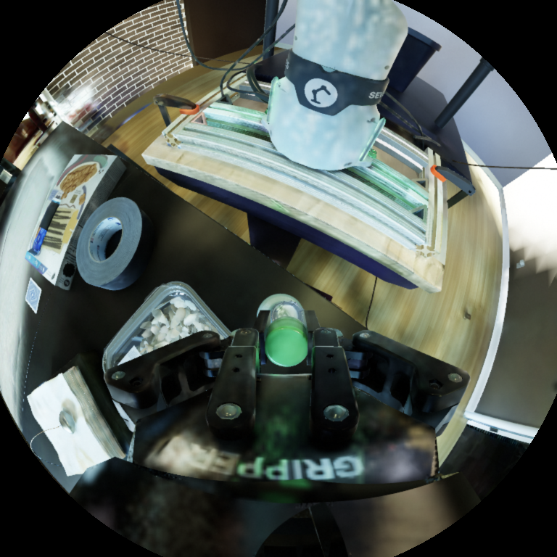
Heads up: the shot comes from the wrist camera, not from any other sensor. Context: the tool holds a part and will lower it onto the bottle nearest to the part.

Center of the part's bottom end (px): (286, 335)
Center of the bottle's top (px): (290, 315)
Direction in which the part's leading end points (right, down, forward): [0.05, -0.08, 1.00]
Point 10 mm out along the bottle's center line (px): (292, 315)
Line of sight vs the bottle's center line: 8.2 deg
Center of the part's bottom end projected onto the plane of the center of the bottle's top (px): (285, 334)
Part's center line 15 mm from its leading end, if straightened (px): (290, 337)
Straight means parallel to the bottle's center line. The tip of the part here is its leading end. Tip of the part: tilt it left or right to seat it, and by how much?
Left by 7.5°
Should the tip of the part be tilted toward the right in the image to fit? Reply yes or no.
no
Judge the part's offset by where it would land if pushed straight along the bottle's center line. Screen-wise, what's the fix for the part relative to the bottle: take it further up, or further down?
Take it further up on the screen.
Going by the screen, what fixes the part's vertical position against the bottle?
Bring it higher
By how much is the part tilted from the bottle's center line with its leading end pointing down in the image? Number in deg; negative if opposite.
-16.1
